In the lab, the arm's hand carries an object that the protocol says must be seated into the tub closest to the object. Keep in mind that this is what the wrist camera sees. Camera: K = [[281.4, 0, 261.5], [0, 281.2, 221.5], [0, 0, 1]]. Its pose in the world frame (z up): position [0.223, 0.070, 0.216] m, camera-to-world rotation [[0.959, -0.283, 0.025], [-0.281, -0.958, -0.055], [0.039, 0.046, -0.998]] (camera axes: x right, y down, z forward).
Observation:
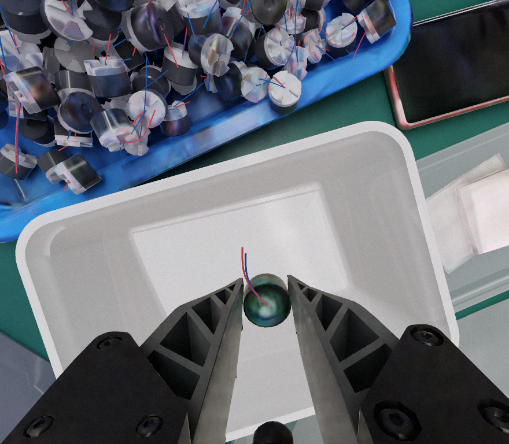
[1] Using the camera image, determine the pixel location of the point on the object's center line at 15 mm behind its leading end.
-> (267, 310)

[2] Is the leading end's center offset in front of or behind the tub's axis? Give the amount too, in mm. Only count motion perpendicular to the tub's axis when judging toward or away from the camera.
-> 2 mm in front

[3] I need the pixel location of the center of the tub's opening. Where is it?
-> (245, 292)

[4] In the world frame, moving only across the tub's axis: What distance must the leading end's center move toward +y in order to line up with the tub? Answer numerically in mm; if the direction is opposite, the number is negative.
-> 0

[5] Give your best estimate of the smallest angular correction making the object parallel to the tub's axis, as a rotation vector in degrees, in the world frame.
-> [-9, 3, 0]

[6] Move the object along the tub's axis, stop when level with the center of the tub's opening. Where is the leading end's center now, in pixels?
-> (264, 287)

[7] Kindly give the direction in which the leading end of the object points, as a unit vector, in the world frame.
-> [0.04, 0.16, -0.99]

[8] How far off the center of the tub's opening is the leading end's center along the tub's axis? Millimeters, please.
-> 10 mm

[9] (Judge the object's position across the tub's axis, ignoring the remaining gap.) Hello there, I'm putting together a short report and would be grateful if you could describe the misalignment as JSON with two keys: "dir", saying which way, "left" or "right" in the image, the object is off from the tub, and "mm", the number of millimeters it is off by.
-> {"dir": "right", "mm": 9}

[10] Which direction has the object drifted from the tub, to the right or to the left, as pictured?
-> It has drifted to the right.

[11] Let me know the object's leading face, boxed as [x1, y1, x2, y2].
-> [243, 272, 287, 313]

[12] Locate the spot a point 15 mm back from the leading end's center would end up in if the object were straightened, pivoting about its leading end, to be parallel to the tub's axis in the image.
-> (267, 304)

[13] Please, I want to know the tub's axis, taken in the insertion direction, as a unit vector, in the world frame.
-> [0.00, 0.00, -1.00]

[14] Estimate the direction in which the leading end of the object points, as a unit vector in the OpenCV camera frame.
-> [-0.04, -0.21, 0.98]

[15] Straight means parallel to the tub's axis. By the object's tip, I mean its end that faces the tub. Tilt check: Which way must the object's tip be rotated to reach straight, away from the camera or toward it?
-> The tip must be rotated 9° away from the camera.

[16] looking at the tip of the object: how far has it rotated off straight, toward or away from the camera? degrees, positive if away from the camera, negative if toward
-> -9°

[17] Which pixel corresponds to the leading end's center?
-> (265, 293)
